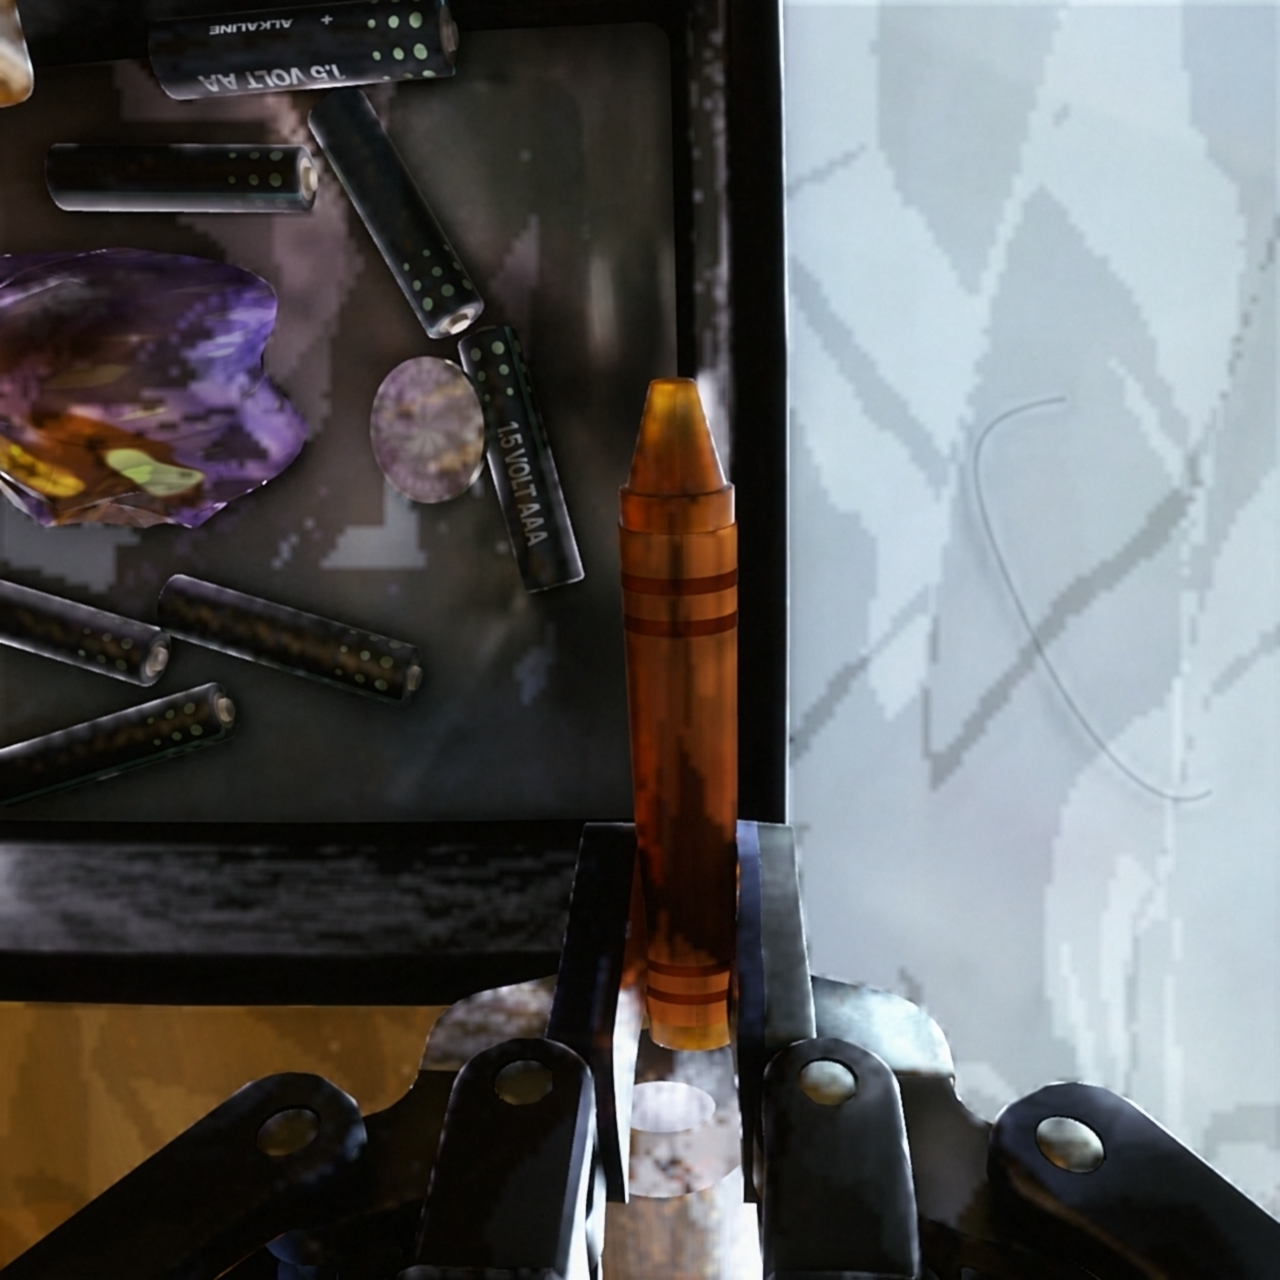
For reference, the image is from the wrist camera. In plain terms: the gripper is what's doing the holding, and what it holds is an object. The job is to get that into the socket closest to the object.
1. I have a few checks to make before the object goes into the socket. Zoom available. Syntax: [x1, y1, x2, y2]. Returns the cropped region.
[490, 720, 900, 1130]
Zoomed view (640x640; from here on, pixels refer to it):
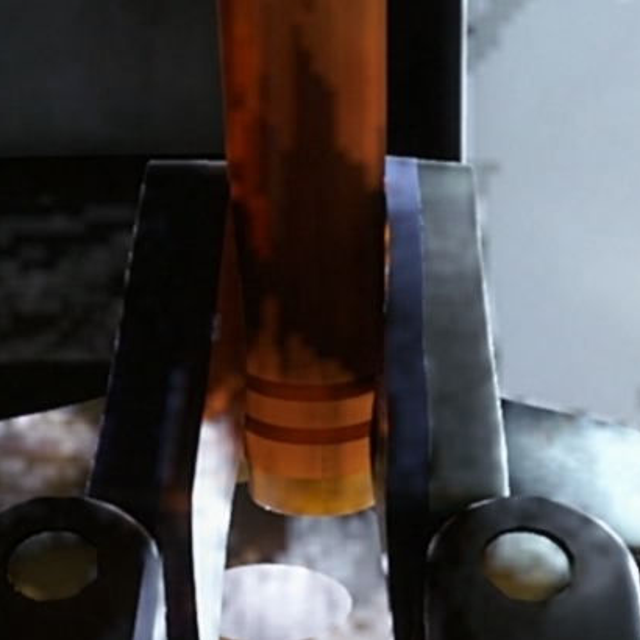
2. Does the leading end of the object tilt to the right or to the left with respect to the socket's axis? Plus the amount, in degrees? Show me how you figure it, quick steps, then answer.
Leading end at [316, 494]
30 mm back along its center line: [308, 222]
If it were straight, that would be at [307, 225]
The difference has a component of 0.9 px to the right
At about 13.4 px/mm, that's 0.9 / 13.4 = 0.1 mm
Its rear end leans asin(0.1 / 30) = 0° that way
Final answer: 0°
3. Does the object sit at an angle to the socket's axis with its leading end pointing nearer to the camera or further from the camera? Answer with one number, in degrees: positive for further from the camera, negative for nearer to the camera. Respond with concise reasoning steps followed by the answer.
If it were straight, the object would be seen about 40° from end-on
It's seen about 40° from end-on
Its rear end leans 40 - 40 = 0°
Final answer: 0
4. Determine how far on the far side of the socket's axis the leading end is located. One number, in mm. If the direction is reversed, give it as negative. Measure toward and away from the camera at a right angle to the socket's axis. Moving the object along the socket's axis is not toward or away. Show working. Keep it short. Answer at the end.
Leading end at [316, 494], socket at [268, 603]
Gap along the axis ≈ 7.9 mm
Pushed straight in, it lands at [318, 556]
Its miss has a component of 45.3 px further from the camera
Scale that way ≈ 10.04 px/mm
Offset = 45.3 / 10.04 = 4.5 mm
Final answer: 4.5
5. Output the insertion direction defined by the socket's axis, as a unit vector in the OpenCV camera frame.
[0.04, 0.84, 0.54]
